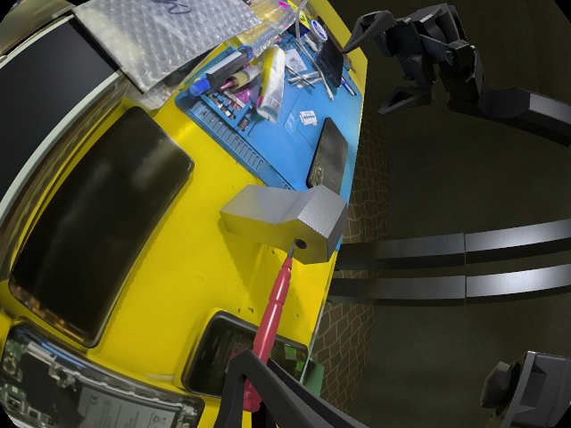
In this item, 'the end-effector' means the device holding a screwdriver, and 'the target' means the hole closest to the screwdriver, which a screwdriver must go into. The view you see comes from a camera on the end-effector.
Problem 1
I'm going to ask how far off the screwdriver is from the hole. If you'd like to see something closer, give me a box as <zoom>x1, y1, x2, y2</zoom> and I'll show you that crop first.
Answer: <zoom>240, 190, 340, 290</zoom>
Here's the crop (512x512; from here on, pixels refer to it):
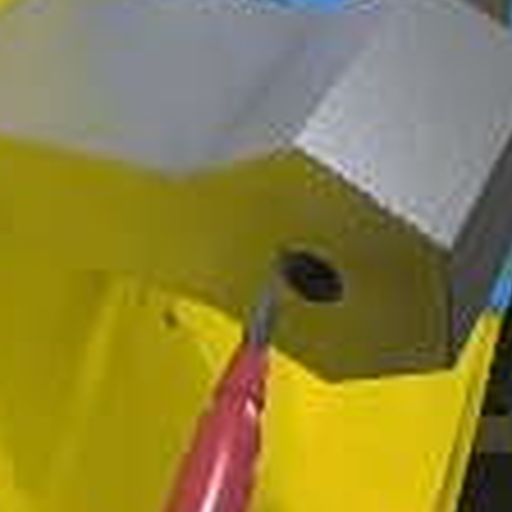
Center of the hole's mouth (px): (311, 277)
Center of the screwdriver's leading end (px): (283, 243)
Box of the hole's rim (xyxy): [279, 251, 343, 303]
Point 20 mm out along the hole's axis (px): (247, 374)
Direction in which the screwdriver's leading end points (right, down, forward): [0.25, -0.70, 0.67]
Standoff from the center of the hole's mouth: 3 mm
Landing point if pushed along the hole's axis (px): (291, 231)

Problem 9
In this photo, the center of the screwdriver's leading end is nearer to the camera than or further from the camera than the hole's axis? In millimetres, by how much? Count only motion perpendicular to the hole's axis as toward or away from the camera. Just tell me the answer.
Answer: Nearer, 7 mm

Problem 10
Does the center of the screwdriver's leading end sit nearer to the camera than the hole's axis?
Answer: Yes

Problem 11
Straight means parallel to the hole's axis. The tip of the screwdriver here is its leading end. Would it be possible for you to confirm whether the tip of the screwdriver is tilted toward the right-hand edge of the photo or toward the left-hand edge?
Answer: It is tilted toward the left-hand edge.
